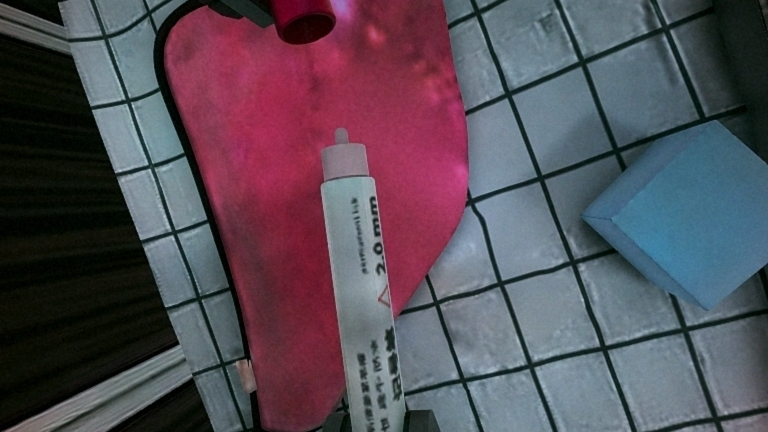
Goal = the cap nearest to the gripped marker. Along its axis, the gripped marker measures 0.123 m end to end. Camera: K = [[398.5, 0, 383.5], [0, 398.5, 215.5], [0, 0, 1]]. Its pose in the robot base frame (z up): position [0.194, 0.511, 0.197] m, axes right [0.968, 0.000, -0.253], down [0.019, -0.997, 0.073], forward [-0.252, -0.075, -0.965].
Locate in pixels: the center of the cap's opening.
(308, 29)
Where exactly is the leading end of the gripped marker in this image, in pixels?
(340, 127)
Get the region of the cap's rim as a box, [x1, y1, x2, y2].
[282, 14, 332, 43]
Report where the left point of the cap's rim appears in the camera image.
(283, 37)
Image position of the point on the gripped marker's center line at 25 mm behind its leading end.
(352, 216)
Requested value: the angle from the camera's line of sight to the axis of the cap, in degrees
63
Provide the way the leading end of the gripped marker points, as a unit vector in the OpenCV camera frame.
[-0.14, -0.99, 0.04]
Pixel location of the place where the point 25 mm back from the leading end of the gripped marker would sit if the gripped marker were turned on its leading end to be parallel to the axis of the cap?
(367, 212)
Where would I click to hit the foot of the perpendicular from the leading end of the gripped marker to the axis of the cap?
(338, 123)
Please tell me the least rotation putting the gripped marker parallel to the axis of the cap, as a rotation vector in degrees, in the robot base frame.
[4, 1, 9]
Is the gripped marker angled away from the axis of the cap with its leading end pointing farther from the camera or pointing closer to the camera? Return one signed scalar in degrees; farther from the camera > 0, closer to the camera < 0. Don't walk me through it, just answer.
+2
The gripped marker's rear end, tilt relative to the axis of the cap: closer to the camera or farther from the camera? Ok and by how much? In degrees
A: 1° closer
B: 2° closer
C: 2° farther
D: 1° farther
B
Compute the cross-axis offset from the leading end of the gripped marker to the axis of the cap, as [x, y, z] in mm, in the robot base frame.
[1.2, 0.4, 4.3]
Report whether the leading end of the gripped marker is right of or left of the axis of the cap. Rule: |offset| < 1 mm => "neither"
neither
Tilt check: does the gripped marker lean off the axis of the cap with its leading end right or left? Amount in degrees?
10° right
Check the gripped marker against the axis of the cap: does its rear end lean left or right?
Left
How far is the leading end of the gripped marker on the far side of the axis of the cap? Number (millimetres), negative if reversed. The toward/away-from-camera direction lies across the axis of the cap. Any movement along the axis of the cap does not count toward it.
+4.5
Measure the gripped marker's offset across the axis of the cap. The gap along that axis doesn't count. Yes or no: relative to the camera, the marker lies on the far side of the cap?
Yes
